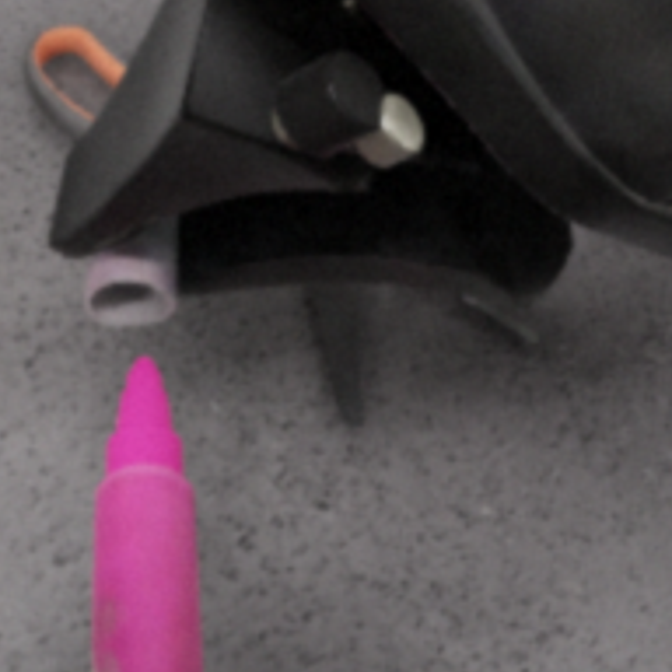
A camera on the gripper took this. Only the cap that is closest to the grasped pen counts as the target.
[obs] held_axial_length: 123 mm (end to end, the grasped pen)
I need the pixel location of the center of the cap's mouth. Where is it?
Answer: (128, 304)

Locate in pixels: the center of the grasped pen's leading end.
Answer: (144, 358)

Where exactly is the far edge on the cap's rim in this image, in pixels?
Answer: (127, 324)

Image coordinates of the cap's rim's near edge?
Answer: (128, 282)

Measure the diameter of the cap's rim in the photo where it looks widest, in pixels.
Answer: 76 px

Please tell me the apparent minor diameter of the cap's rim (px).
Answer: 42 px

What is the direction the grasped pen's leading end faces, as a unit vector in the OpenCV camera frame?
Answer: [-0.06, -0.89, 0.45]

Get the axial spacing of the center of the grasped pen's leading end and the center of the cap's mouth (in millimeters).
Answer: 7.5 mm

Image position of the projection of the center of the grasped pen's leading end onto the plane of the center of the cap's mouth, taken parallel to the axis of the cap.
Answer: (145, 319)

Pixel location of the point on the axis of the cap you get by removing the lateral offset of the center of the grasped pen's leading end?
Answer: (126, 343)

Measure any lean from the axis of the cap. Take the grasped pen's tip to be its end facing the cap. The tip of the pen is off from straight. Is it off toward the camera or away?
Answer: away

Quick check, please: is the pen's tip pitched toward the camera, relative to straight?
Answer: No

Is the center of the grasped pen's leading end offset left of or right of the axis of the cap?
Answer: Right

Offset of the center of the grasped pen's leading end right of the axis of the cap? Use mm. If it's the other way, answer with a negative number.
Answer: 2.9

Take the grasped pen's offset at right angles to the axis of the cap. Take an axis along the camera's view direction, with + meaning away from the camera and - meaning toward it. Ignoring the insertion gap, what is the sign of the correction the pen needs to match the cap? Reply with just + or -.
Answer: -

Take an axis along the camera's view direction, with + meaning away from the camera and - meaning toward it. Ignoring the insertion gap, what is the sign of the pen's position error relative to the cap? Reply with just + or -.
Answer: +
